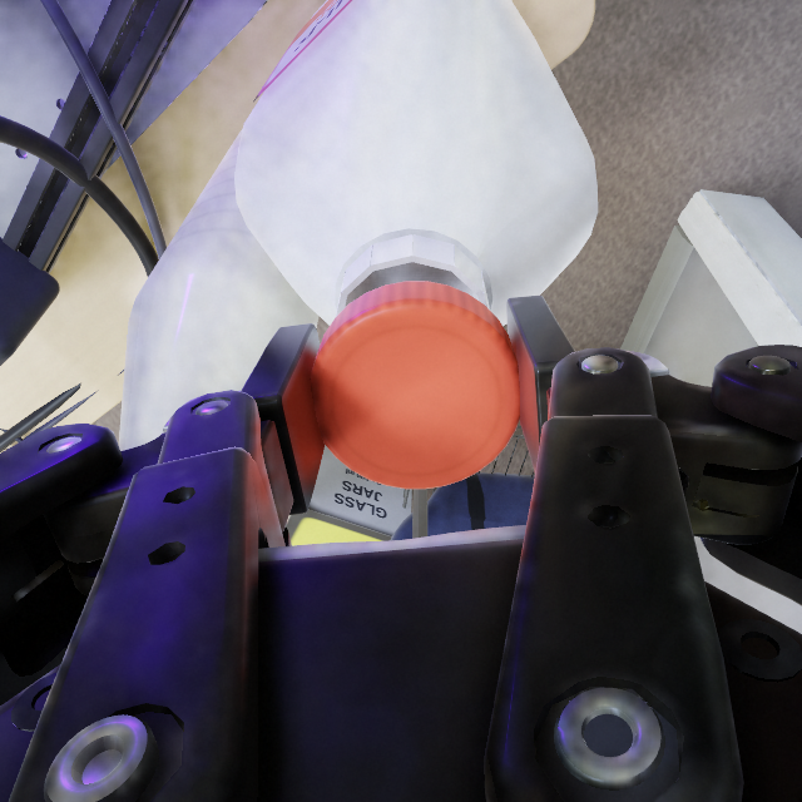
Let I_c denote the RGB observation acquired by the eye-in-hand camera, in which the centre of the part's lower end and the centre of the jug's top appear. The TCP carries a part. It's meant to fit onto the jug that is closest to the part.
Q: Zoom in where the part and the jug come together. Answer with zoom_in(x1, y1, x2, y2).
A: zoom_in(220, 200, 510, 490)
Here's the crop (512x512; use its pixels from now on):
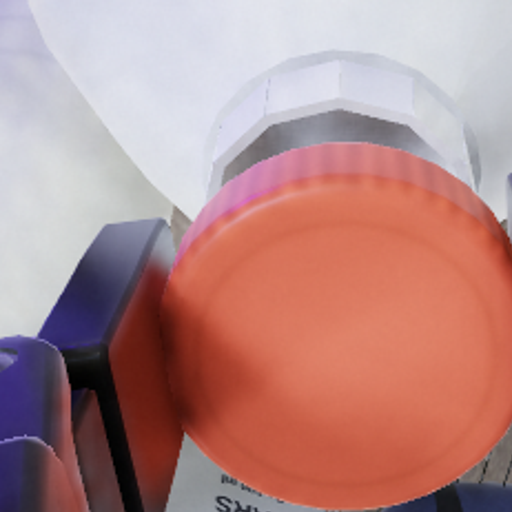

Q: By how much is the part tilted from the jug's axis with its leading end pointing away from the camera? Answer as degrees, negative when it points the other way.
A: 13

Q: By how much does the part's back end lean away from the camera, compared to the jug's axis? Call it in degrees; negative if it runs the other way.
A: -13

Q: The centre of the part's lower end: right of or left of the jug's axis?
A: Right

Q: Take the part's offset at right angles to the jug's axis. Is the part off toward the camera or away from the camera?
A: away from the camera

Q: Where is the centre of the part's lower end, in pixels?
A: [345, 307]

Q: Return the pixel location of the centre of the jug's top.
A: [338, 222]

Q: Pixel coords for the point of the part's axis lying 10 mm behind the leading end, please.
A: [345, 348]

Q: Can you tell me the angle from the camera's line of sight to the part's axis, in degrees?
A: 26°

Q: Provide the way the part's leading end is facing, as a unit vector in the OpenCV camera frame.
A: [0.02, -0.48, 0.88]

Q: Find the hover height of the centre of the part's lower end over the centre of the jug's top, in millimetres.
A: 15.2 mm

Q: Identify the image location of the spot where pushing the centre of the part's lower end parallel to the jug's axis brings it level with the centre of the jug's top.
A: [346, 228]

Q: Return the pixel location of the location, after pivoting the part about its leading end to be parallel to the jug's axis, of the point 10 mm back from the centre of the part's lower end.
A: [344, 366]
